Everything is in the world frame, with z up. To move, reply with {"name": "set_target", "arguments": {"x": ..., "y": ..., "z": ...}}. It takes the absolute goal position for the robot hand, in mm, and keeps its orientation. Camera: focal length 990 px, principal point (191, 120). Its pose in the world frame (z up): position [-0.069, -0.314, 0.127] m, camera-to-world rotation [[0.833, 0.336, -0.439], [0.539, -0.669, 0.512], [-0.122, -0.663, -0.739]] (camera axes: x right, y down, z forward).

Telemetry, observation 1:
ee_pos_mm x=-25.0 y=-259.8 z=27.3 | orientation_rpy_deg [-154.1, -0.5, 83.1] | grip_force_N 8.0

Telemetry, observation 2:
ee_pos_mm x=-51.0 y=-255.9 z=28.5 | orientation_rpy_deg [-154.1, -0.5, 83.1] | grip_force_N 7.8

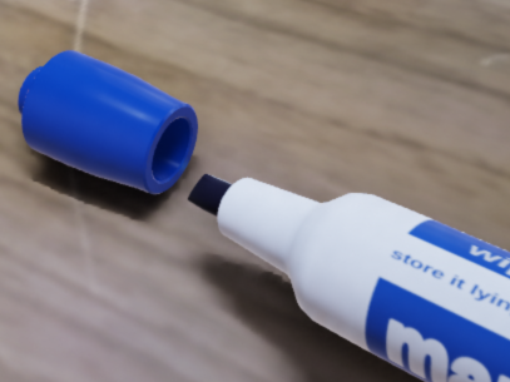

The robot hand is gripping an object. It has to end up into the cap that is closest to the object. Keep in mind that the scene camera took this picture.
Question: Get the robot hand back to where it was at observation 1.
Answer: {"name": "set_target", "arguments": {"x": -25.0, "y": -259.8, "z": 27.3}}
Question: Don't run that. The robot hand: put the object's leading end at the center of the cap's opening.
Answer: {"name": "set_target", "arguments": {"x": -60.4, "y": -247.5, "z": 23.5}}
